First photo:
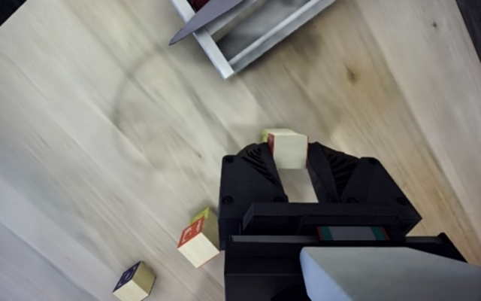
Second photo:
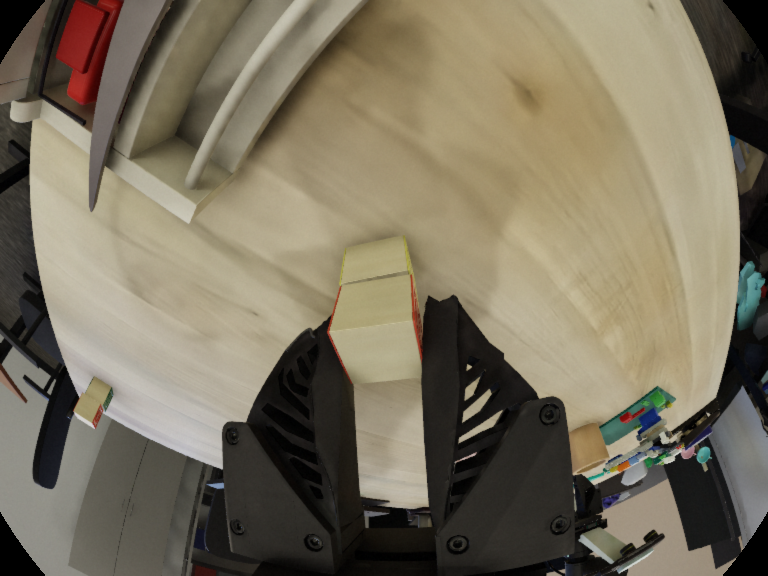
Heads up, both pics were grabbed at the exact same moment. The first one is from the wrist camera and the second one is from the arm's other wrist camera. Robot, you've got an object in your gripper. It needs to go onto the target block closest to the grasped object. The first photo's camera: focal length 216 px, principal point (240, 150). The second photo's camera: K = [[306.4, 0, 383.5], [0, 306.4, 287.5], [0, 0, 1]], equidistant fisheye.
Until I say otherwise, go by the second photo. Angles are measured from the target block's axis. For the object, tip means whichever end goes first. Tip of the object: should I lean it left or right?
Left.
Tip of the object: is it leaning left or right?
Right.
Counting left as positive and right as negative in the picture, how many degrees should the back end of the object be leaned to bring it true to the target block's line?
-3°
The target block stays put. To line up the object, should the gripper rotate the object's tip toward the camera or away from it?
Rotate the tip 6° toward the camera.
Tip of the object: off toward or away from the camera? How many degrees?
Away, 6°
